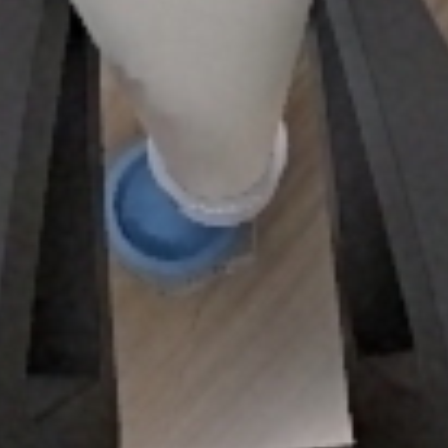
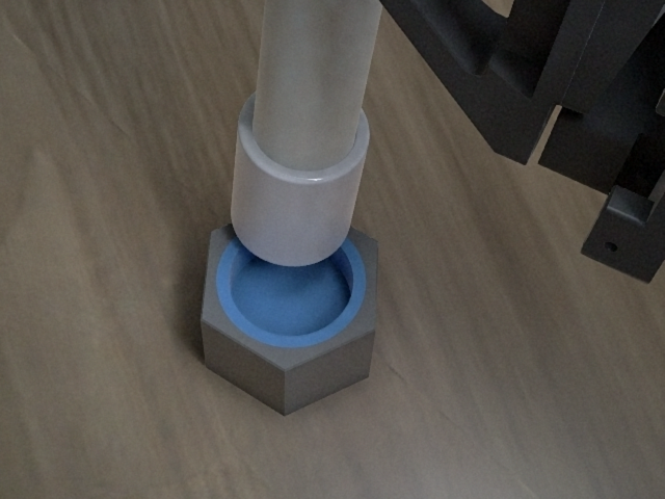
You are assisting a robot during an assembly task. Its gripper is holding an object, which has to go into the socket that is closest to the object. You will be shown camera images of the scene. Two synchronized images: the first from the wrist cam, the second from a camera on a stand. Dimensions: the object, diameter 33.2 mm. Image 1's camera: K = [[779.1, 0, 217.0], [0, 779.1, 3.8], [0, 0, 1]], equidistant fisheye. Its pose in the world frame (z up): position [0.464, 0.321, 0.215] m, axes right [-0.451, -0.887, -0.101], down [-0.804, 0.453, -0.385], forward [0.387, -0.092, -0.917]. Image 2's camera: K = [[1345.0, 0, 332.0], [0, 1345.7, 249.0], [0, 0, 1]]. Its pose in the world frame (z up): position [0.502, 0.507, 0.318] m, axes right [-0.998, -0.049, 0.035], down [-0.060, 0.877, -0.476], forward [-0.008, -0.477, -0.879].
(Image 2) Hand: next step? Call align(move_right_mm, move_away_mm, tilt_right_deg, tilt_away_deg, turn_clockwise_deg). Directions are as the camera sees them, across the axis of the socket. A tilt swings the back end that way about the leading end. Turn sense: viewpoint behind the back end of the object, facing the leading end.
align(0.5, -17.6, -4, -3, 0)
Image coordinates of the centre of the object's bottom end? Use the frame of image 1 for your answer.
[220, 169]
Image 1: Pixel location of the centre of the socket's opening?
[170, 202]
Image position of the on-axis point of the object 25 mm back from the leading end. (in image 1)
[218, 155]
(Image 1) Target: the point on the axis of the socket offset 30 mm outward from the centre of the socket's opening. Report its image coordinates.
[151, 186]
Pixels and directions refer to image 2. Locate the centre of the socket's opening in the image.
[291, 279]
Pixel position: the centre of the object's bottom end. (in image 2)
[290, 217]
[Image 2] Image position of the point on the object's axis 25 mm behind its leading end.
[298, 166]
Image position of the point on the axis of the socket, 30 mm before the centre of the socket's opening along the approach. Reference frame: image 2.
[292, 225]
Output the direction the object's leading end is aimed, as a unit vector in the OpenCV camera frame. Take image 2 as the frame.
[-0.11, 0.51, 0.85]
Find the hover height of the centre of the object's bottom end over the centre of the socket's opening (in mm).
3.5
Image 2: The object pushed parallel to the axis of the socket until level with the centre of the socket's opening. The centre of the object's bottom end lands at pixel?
[290, 223]
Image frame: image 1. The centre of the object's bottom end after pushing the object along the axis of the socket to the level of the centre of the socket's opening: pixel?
[221, 171]
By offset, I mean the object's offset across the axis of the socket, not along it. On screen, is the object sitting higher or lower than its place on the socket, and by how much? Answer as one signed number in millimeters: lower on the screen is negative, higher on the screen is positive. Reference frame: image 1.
+9.1 mm
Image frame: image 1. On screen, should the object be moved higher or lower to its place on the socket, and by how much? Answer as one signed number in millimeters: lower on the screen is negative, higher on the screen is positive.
-9.1 mm
